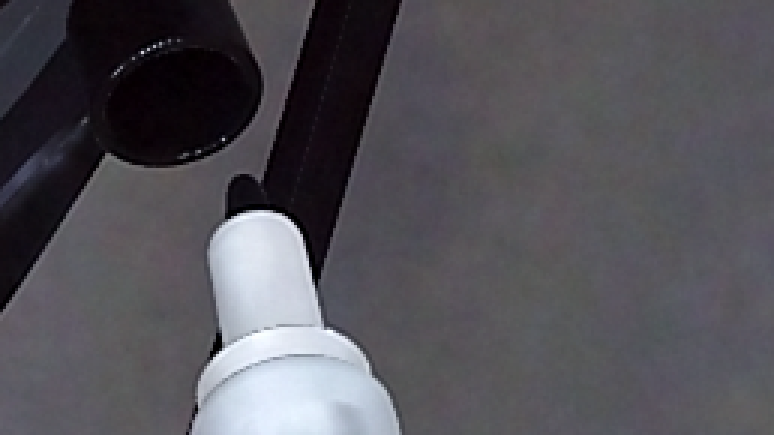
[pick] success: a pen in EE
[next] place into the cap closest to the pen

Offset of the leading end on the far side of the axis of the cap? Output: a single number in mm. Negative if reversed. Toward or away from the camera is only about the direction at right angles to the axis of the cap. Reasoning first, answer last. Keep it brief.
Leading end at (241, 178), cap at (178, 105)
Gap along the axis ≈ 7.2 mm
Pushed straight in, it lands at (217, 116)
Its miss has a component of 24.2 px away from the camera
Scale that way ≈ 8.6 px/mm
Offset = 24.2 / 8.6 = 2.8 mm
=> 2.8
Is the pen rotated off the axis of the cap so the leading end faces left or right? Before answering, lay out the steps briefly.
Leading end at (241, 178)
20 mm back along its center line: (278, 359)
If it were straight, that would be at (313, 367)
The difference has a component of 30.4 px left
At about 13.62 px/mm, that's 30.4 / 13.62 = 2.2 mm
Its back end leans asin(2.2 / 20) = 6° that way, so its leading end points right
=> right
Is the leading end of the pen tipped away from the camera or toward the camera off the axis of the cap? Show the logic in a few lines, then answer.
If it were straight, the pen would be seen about 48° from end-on
It's seen about 43° from end-on
Its back end leans 48 - 43 = 5° toward the camera, so its leading end points away from the camera
=> away
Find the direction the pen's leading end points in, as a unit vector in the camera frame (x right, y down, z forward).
[-0.12, -0.68, 0.73]
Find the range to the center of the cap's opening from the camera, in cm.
21.3 cm
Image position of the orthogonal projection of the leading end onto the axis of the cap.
(201, 168)
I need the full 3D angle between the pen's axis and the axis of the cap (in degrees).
9°
